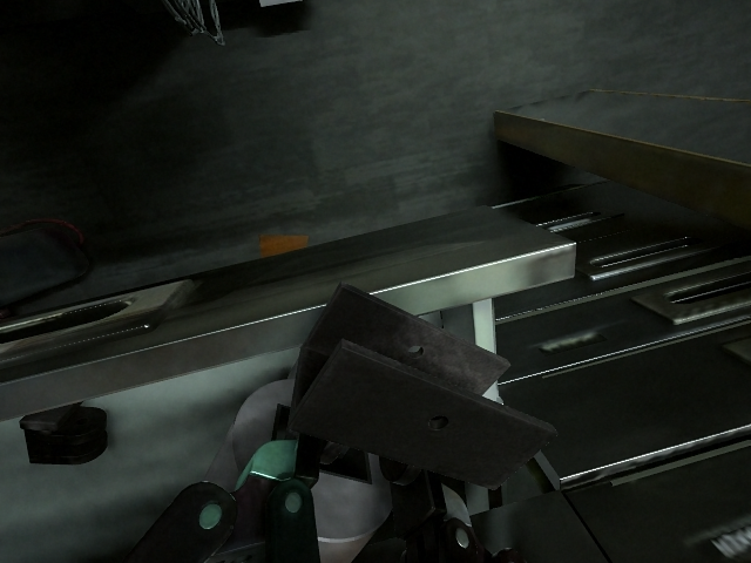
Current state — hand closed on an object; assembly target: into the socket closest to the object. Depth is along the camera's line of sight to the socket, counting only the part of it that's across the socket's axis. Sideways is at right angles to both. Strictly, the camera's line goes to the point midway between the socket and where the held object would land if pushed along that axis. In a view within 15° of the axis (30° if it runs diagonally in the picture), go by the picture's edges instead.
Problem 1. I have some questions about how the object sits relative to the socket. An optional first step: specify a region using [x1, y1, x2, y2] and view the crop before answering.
[180, 213, 530, 563]
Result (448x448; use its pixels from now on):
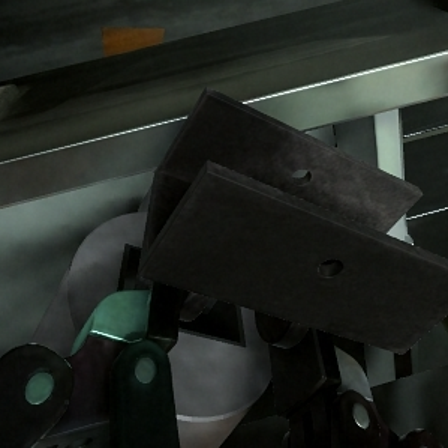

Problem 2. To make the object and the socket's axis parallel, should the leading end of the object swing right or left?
right

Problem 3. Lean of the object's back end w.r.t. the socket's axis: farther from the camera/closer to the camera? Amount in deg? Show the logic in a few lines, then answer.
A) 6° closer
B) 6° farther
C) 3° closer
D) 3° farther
Leading end at (218, 310)
50 mm back along its center line: (314, 190)
If it were straight, that would be at (309, 181)
The difference has a component of 4.3 px closer to the camera
At about 1.55 px/mm, that's 4.3 / 1.55 = 2.8 mm
Its back end leans asin(2.8 / 50) = 3° that way, so its leading end points farther from the camera
Final answer: C

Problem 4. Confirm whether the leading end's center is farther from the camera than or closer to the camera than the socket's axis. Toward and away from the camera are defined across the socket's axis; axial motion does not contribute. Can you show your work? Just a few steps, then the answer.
Leading end at (218, 310), socket at (183, 293)
Gap along the axis ≈ 19.1 mm
Pushed straight in, it lands at (189, 352)
Its miss has a component of 41.2 px closer to the camera
Scale that way ≈ 2.45 px/mm
Offset = 41.2 / 2.45 = 16.8 mm
Final answer: closer

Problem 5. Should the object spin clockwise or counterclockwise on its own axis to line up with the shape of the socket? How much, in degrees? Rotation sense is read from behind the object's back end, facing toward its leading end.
counterclockwise, 1°

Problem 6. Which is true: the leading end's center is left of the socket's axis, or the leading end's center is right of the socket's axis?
right

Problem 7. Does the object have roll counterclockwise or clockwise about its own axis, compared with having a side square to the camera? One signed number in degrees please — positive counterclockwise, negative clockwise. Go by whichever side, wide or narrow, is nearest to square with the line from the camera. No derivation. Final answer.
36

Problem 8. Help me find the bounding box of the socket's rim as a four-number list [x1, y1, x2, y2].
[119, 247, 240, 343]

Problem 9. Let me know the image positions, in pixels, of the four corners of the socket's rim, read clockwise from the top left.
(129, 247), (232, 278), (240, 343), (119, 313)

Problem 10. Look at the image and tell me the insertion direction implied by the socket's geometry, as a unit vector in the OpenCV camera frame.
[-0.49, 0.82, 0.28]

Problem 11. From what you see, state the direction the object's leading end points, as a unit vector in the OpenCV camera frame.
[-0.51, 0.79, 0.34]
